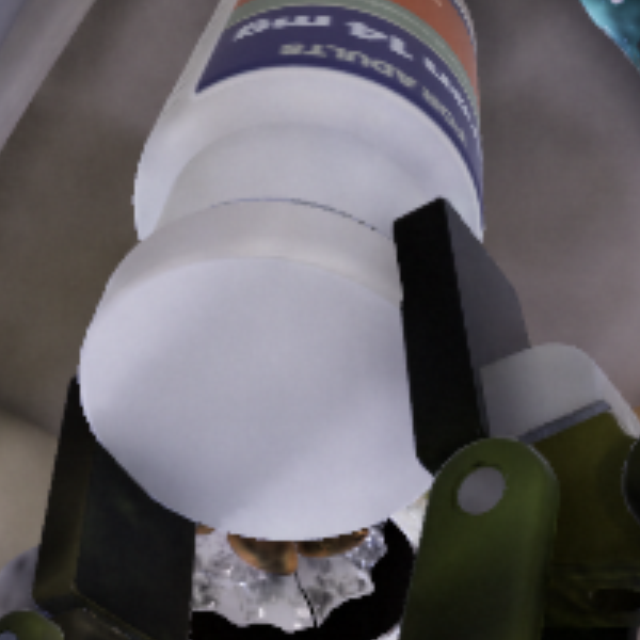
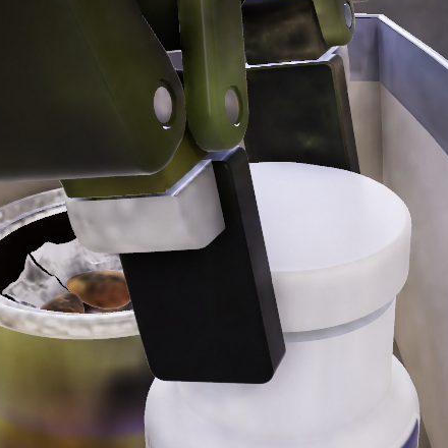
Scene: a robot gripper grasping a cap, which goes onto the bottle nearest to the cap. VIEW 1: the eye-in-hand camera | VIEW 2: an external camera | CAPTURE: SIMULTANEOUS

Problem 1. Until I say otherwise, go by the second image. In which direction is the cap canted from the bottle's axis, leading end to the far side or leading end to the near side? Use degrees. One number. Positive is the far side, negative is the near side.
1

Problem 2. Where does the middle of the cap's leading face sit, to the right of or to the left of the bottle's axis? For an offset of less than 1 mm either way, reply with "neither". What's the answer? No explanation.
neither

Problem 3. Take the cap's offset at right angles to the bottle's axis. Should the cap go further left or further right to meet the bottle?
right

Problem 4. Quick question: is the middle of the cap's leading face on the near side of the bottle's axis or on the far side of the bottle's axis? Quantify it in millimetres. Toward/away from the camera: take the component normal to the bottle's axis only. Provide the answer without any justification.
Far side, 1.5 mm

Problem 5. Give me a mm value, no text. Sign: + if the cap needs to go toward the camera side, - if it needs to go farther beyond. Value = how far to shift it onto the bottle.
1.5
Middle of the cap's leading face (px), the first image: (276, 358)
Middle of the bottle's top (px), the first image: (282, 334)
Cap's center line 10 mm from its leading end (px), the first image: (266, 410)
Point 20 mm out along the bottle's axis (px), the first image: (258, 442)
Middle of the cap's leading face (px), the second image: (281, 261)
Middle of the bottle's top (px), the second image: (285, 280)
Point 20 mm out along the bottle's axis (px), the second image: (286, 179)
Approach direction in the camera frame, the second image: [-0.04, 0.94, 0.35]
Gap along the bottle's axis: 3.0 mm
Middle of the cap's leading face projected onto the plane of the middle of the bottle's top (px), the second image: (281, 276)
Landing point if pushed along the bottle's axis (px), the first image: (280, 344)

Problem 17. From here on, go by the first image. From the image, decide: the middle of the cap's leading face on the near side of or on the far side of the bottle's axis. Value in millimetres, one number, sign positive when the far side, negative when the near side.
1.7

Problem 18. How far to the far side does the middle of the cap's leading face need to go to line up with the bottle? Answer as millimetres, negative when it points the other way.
-1.7

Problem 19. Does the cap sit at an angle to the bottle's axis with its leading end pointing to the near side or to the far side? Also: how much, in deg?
Far side, 1 degree
